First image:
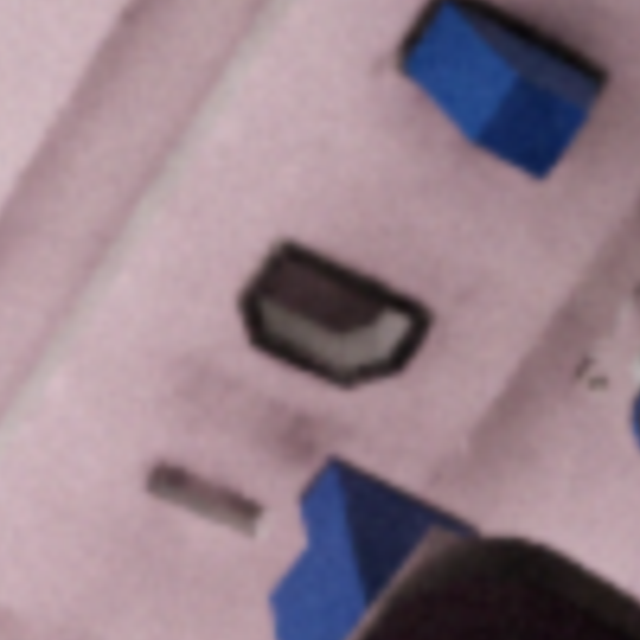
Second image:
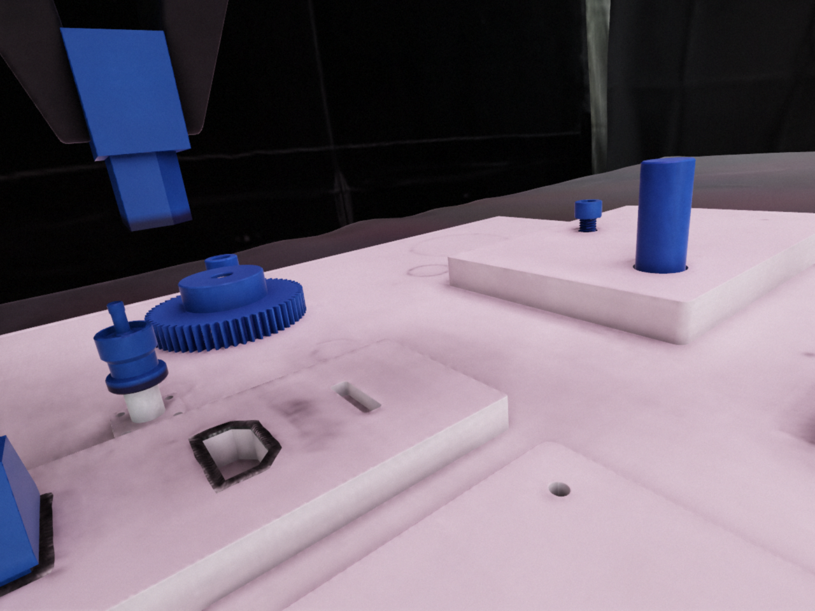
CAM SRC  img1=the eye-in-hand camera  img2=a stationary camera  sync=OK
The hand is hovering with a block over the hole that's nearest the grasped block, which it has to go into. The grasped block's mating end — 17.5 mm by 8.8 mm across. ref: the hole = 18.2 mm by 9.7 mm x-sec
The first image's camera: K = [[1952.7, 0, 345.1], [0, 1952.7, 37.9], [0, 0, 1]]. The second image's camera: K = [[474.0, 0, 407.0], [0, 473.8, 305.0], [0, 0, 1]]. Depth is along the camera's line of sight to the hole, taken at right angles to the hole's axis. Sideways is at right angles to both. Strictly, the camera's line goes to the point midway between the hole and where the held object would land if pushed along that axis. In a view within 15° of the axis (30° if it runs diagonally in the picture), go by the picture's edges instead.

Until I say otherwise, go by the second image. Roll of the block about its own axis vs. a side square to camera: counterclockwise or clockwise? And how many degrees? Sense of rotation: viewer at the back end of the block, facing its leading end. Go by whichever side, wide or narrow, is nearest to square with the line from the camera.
5.4° counterclockwise
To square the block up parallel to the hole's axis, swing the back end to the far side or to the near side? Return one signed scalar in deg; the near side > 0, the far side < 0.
+0.2
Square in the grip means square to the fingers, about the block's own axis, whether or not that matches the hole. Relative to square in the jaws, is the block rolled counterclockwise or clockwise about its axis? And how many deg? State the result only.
0.9° clockwise
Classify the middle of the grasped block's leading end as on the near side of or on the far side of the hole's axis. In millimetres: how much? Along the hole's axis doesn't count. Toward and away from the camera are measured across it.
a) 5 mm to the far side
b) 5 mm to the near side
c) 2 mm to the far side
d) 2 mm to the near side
b
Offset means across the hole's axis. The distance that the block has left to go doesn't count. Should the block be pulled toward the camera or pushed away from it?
pushed
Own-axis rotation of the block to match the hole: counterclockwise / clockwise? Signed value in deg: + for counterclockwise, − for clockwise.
+3.5
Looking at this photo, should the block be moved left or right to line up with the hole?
It should be moved right.
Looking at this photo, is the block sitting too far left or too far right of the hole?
It's sitting too far left.
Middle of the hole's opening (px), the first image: (329, 320)
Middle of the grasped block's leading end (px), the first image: (379, 524)
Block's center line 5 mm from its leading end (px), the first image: (388, 557)
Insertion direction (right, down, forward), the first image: [-0.14, -0.38, 0.91]
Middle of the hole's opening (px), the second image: (235, 447)
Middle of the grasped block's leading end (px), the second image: (157, 221)
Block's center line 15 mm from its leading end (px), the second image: (130, 122)
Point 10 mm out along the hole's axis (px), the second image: (224, 405)
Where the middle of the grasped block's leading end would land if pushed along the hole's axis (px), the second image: (223, 465)
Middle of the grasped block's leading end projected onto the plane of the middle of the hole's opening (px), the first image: (316, 281)
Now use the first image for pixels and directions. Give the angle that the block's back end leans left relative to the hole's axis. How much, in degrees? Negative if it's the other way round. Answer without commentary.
0.0
